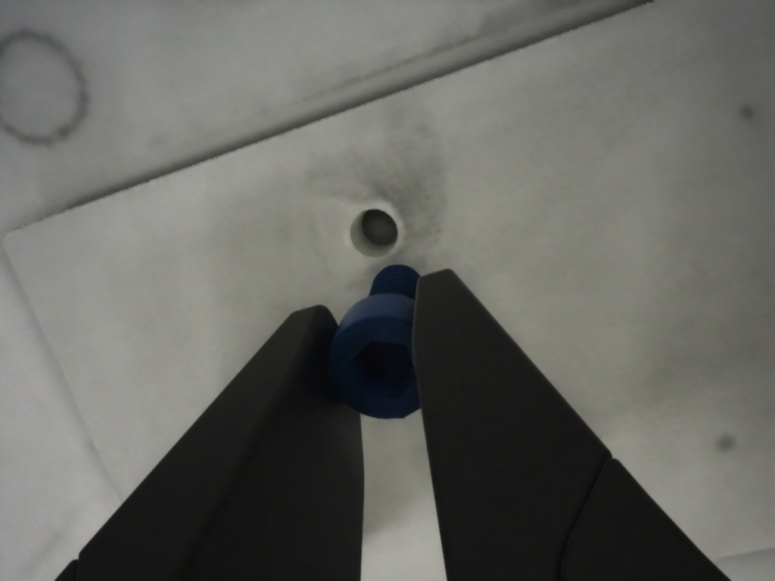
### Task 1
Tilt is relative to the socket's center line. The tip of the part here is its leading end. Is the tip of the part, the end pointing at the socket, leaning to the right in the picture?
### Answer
No

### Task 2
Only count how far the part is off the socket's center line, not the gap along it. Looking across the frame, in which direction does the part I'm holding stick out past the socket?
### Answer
To the right.

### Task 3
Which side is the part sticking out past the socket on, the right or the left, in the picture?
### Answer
right

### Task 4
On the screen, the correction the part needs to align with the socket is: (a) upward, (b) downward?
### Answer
(a) upward

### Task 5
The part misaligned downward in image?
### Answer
Yes

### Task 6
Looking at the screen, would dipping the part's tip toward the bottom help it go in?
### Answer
Yes
